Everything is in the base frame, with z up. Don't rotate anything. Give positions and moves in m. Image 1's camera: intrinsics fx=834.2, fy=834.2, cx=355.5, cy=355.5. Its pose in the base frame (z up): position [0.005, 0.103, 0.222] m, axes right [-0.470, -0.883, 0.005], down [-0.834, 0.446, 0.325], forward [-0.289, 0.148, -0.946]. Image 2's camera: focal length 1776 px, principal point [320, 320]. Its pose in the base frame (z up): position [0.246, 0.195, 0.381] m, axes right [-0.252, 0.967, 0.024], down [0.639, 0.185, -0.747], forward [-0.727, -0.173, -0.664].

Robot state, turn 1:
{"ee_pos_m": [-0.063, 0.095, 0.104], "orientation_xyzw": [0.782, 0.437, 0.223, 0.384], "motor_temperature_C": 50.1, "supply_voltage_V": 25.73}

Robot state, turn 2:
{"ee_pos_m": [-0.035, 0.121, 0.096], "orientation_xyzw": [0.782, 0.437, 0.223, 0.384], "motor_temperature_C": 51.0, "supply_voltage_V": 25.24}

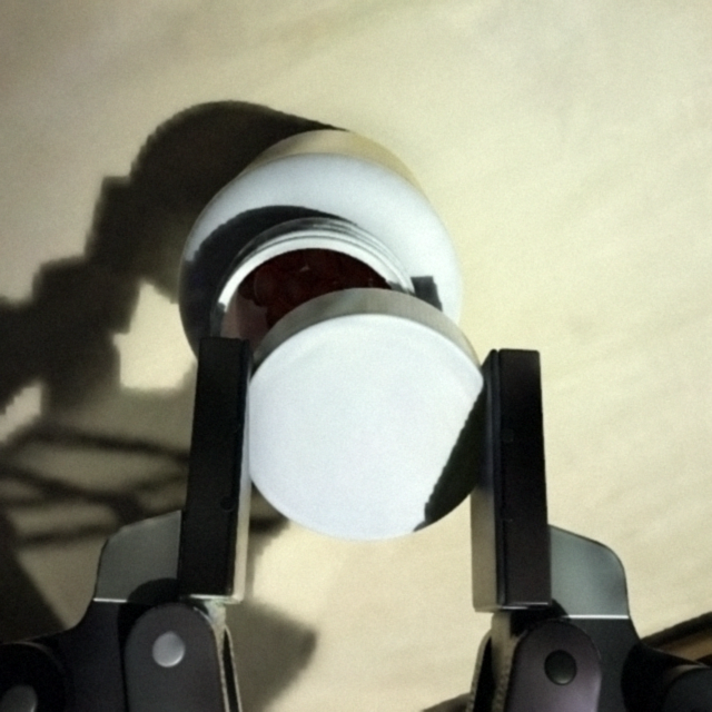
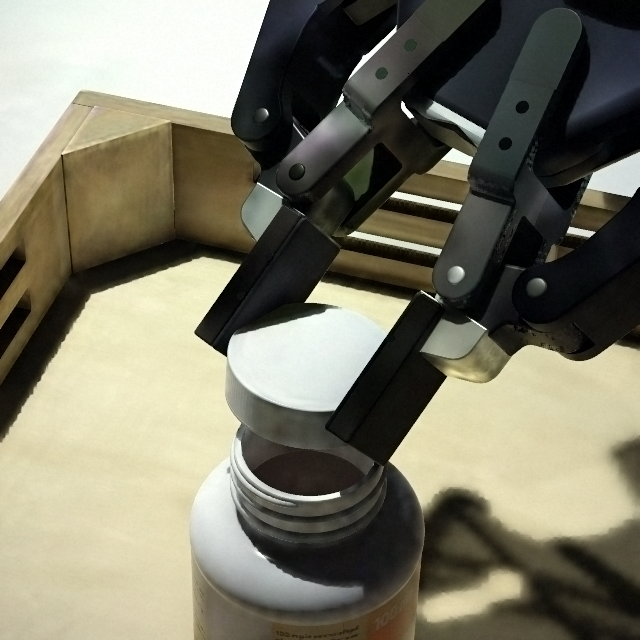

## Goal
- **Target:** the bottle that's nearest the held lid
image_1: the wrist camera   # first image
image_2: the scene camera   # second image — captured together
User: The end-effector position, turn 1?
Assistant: [-0.063, 0.095, 0.104]

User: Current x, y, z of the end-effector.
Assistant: [-0.035, 0.121, 0.096]

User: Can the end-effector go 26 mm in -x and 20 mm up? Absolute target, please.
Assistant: [-0.061, 0.121, 0.116]

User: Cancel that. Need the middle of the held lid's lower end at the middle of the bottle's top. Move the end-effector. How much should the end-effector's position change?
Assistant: [0.012, 0.003, -0.005]
